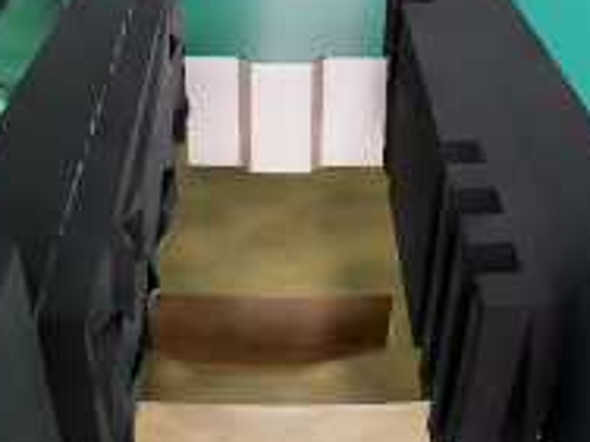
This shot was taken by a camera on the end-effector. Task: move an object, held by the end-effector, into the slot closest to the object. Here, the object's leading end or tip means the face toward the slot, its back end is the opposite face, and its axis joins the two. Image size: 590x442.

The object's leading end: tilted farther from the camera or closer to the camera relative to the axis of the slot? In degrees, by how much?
0 deg
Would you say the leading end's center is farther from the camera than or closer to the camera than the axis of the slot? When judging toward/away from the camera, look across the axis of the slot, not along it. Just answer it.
Farther
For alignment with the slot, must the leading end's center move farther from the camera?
No
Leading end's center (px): [289, 162]
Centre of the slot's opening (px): [257, 332]
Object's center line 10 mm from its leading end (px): [291, 56]
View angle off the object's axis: 54 deg
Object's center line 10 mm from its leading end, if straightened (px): [291, 55]
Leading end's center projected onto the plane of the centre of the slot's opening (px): [288, 271]
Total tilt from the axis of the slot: 0 deg
